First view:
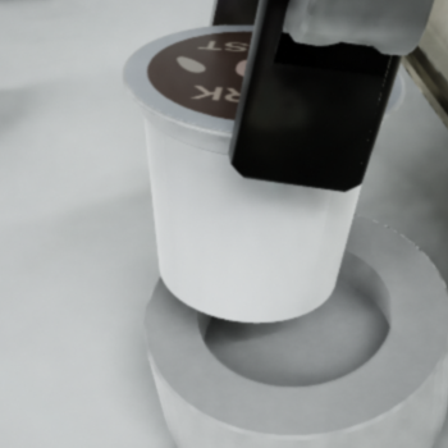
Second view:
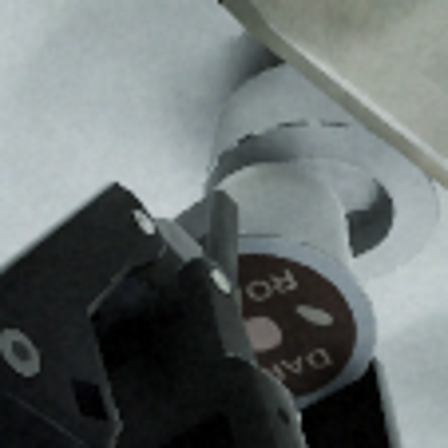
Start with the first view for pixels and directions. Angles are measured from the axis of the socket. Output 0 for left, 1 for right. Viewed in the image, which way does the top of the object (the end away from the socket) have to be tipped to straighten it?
0
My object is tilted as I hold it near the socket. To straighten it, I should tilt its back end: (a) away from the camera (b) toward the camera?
b
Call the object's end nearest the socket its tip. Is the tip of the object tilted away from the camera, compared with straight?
No
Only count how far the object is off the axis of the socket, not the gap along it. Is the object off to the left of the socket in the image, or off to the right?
It's off to the left.
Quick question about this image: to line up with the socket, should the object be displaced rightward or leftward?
It should be displaced rightward.
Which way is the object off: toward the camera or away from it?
Away from the camera, 7.3 mm.
